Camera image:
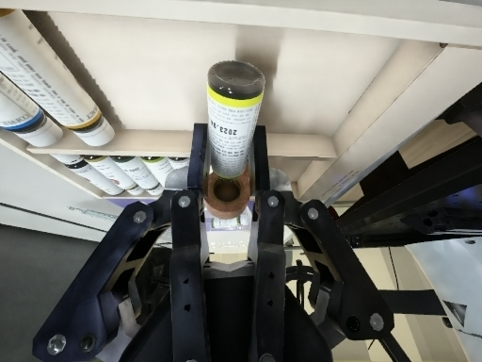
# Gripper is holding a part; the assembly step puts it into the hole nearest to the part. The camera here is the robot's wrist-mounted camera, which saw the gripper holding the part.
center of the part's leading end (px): [227, 173]
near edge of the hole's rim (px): [226, 201]
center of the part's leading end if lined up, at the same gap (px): [228, 169]
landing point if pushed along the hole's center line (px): [226, 192]

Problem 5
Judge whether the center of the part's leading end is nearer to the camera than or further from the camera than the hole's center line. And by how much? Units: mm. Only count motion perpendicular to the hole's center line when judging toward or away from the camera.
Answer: nearer, 3.8 mm

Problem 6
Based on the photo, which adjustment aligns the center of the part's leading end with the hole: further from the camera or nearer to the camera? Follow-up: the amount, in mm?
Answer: further, 3.8 mm
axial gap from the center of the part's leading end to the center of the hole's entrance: 34.0 mm
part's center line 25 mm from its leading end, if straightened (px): [228, 152]
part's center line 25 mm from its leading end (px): [229, 150]

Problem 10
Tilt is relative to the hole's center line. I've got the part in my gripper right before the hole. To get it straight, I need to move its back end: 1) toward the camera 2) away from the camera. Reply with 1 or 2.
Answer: 1

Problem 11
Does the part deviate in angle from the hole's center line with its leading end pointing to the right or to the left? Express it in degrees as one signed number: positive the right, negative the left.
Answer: -1
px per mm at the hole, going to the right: 1.1
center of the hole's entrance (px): [227, 188]
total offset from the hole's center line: 3.8 mm
